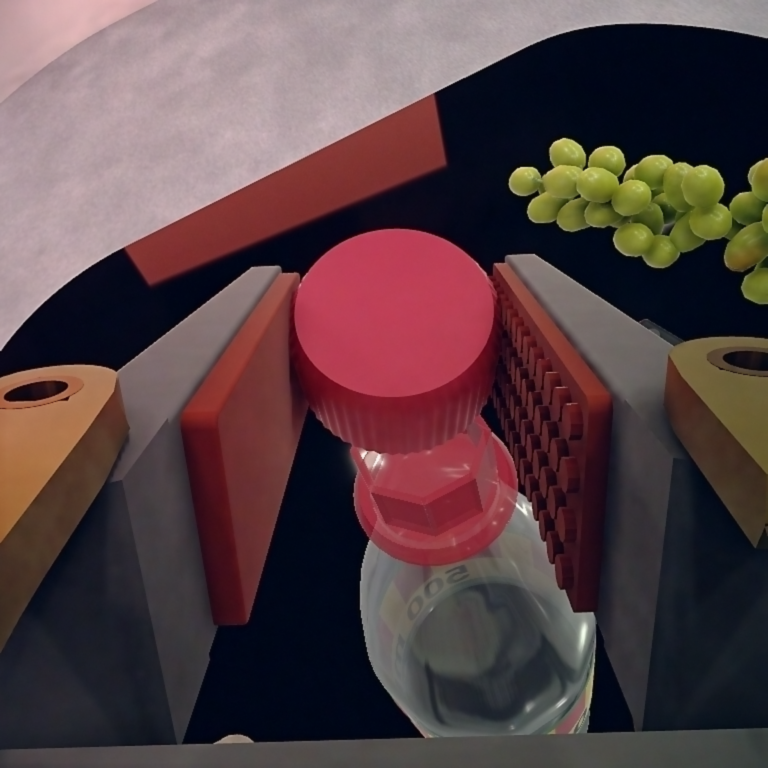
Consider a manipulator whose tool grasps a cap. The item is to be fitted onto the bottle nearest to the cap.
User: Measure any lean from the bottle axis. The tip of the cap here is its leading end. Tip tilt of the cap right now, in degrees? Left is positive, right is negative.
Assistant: +7°
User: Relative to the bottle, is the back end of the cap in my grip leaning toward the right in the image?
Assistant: Yes
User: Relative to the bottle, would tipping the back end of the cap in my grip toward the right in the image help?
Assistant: No
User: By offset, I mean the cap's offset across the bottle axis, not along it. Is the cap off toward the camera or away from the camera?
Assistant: away from the camera
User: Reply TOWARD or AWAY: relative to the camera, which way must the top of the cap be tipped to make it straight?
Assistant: AWAY
